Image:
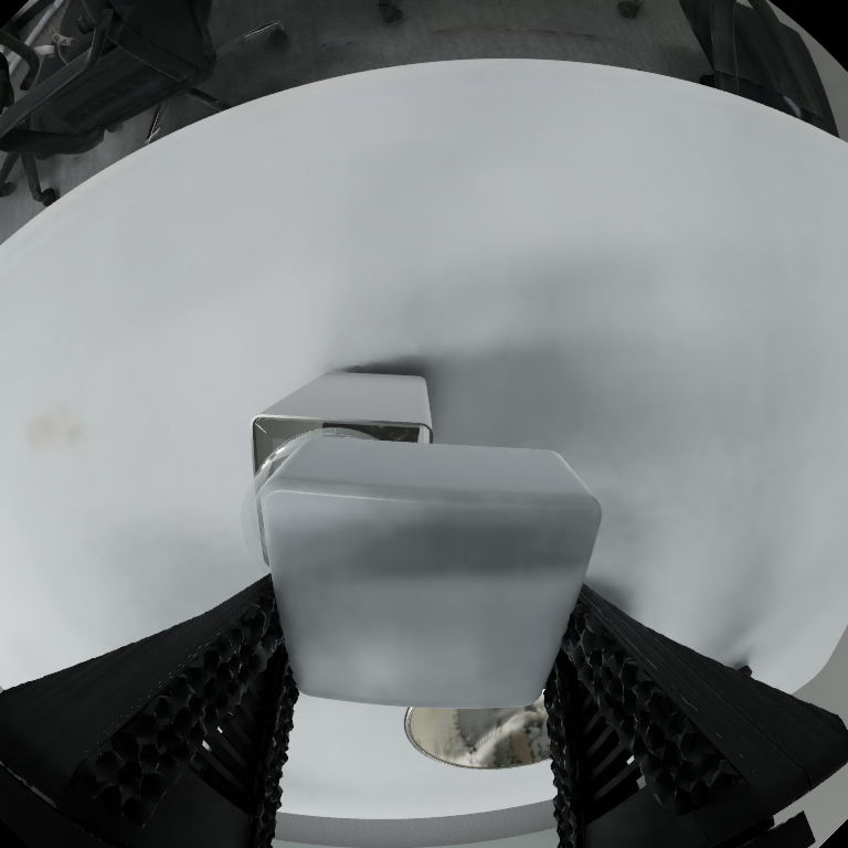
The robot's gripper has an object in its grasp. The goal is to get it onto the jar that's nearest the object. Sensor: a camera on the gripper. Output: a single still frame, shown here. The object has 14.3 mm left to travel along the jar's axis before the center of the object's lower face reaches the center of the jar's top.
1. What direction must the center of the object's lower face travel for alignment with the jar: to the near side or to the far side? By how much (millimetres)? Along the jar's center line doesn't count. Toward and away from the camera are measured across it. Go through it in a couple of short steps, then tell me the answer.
Leading end at (425, 558), jar at (325, 537)
Gap along the axis ≈ 14.3 mm
Pushed straight on, it lands at (424, 529)
Its miss has a component of 27.0 px to the near side
Scale that way ≈ 3.05 px/mm
Offset = 27.0 / 3.05 = 8.9 mm
=> 8.9 mm to the far side

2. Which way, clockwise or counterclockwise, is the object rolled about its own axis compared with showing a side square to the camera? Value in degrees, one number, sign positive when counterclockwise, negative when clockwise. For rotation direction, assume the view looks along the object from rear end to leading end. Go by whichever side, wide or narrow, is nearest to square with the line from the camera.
-3

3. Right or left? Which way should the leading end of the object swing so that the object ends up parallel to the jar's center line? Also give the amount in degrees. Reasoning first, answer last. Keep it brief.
Leading end at (425, 558)
20 mm back along its center line: (424, 614)
If it were straight, that would be at (427, 612)
The difference has a component of 2.4 px left
At about 4.93 px/mm, that's 2.4 / 4.93 = 0.5 mm
Its rear end leans asin(0.5 / 20) = 1° that way, so its leading end points right
=> 1° left

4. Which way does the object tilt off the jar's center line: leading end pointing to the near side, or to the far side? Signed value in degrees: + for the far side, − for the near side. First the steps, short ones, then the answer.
Leading end at (425, 558)
20 mm back along its center line: (424, 614)
If it were straight, that would be at (427, 612)
The difference has a component of 1.9 px to the far side
At about 3.66 px/mm, that's 1.9 / 3.66 = 0.5 mm
Its rear end leans asin(0.5 / 20) = 1° that way, so its leading end points to the near side
=> -1
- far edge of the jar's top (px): (318, 604)
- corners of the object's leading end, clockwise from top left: (298, 434), (566, 450), (522, 641), (315, 630)
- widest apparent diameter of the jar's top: 182 px
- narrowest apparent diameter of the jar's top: 150 px
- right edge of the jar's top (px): (416, 555)
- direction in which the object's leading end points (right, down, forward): [0.01, -0.28, 0.96]
